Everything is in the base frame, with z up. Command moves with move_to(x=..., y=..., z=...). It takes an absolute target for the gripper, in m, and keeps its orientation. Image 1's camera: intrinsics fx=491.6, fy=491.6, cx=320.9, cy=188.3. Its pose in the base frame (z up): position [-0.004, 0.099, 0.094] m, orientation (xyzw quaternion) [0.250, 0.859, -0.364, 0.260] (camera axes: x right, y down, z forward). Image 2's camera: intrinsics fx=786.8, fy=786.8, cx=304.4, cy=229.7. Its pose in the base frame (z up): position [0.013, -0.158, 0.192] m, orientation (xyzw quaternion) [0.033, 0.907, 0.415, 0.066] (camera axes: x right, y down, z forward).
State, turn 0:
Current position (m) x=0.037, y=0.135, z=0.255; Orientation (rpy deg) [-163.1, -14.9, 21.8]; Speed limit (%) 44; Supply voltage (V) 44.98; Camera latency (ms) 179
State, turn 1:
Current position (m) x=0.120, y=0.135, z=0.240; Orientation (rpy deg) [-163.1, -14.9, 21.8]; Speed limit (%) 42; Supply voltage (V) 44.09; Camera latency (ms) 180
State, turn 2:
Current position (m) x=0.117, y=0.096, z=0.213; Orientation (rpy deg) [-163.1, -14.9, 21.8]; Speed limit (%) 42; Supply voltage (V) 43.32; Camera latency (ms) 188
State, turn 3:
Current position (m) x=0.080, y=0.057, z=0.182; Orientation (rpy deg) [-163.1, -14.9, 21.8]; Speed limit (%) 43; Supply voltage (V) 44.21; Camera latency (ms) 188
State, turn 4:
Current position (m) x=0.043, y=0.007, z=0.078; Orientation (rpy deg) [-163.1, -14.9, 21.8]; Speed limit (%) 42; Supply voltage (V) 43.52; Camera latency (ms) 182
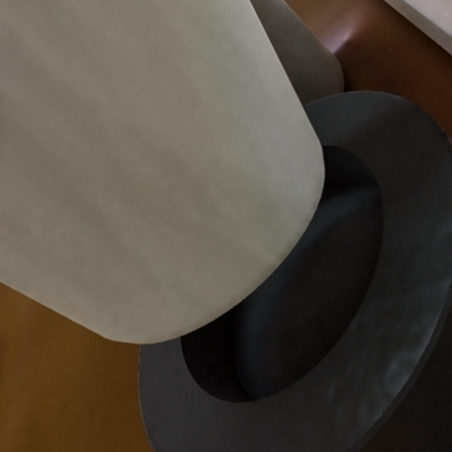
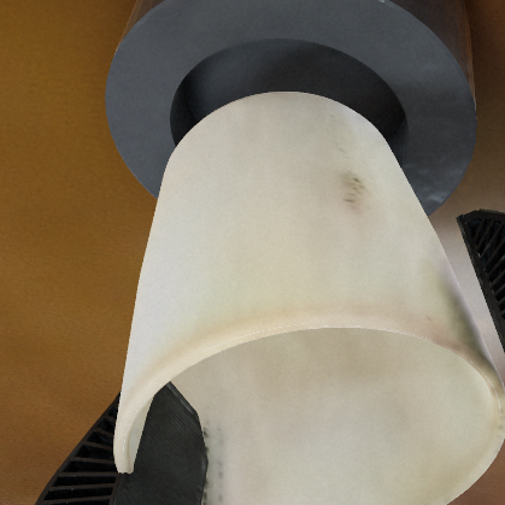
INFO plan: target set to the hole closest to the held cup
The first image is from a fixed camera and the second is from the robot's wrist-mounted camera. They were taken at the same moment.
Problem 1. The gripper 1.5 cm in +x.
move_to(x=0.058, y=0.007, z=0.078)
